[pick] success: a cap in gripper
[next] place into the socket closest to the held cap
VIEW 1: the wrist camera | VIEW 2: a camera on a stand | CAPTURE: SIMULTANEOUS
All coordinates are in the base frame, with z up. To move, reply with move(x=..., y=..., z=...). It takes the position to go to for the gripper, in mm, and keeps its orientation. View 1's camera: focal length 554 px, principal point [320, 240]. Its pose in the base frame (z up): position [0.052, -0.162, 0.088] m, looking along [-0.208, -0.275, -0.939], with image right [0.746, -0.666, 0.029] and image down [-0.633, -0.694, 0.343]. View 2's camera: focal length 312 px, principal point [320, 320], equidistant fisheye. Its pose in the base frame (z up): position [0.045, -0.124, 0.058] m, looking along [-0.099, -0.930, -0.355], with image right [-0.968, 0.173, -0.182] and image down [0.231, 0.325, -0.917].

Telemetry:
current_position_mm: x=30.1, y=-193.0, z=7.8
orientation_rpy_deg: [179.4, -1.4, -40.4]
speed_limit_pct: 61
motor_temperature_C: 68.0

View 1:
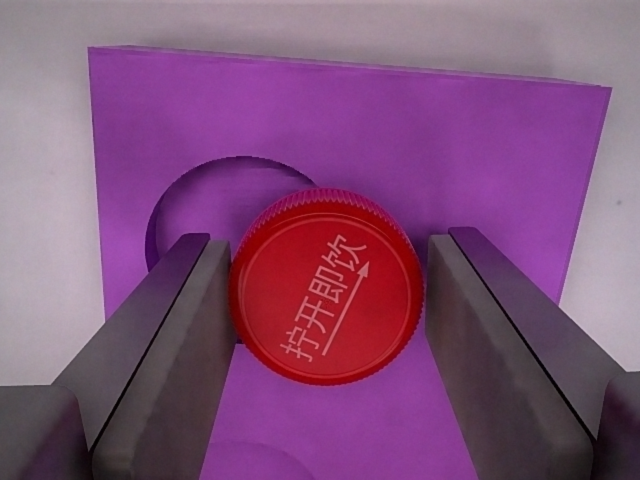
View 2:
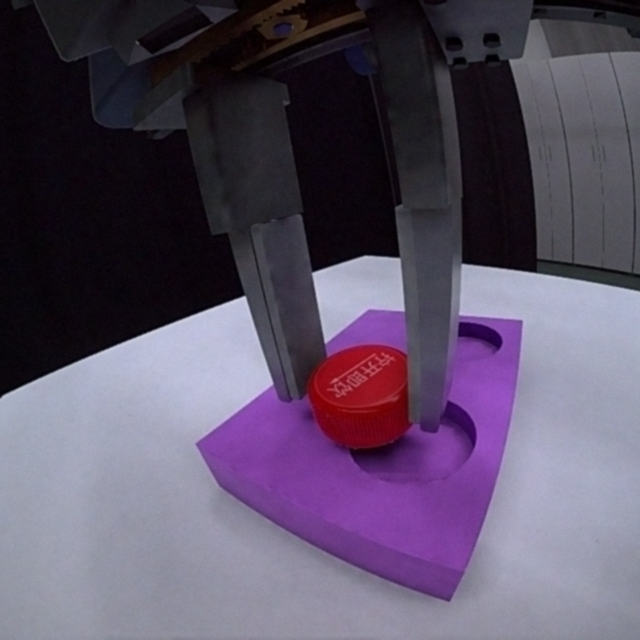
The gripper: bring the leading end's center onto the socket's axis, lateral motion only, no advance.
move(x=21.1, y=-182.9, z=7.8)

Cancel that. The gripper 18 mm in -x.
move(x=12.1, y=-193.0, z=7.8)
